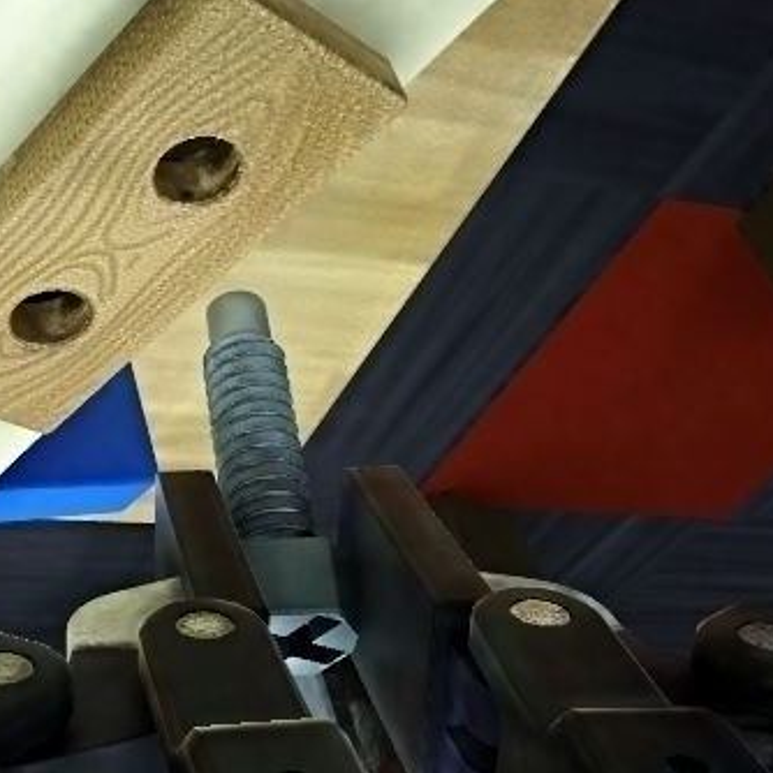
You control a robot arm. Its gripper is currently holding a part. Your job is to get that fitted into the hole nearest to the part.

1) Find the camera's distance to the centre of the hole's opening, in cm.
21.0 cm
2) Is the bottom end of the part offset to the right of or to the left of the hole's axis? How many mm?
0.9 mm left
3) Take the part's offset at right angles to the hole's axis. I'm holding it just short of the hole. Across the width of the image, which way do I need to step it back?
To the right.
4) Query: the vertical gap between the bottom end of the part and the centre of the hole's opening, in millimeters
25.7
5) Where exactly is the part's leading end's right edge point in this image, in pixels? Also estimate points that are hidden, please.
[265, 301]
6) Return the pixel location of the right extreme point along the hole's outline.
[240, 157]
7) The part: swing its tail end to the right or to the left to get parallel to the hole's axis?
right
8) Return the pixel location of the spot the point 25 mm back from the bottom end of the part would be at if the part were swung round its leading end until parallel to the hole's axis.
[281, 451]
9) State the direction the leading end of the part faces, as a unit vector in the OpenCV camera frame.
[-0.06, -0.82, 0.57]
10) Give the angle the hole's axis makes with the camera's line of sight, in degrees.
45
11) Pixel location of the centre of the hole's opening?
[197, 172]
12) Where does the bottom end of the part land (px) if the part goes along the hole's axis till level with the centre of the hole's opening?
[194, 182]
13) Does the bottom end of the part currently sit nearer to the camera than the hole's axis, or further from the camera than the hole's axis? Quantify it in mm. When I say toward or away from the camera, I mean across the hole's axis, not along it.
1.8 mm further
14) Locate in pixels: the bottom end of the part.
[235, 308]
